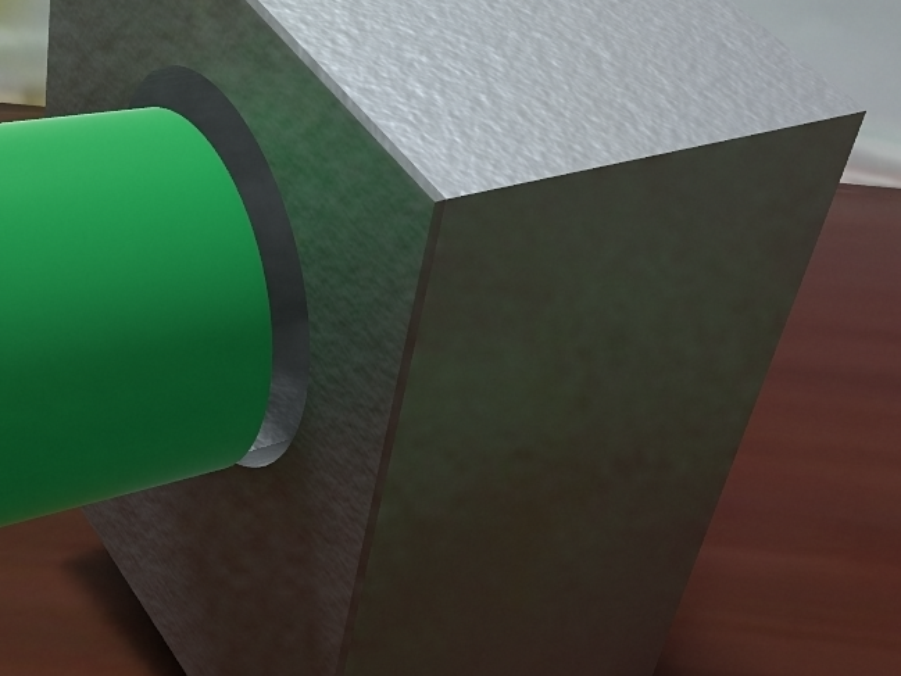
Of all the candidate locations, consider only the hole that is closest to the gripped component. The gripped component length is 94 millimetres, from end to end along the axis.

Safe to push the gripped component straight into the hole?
No. Tilt the gripped component's back end 2° toward the bottom of the picture and 2° further from the camera, pivoting on its leading end. Then push it straight in.
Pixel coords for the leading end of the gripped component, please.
[179, 290]
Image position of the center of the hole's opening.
[206, 270]
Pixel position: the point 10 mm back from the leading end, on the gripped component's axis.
[94, 306]
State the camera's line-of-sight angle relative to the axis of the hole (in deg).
67
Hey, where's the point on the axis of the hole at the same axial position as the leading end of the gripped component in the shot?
[179, 275]
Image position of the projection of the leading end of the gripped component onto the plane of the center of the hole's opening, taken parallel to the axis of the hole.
[206, 284]
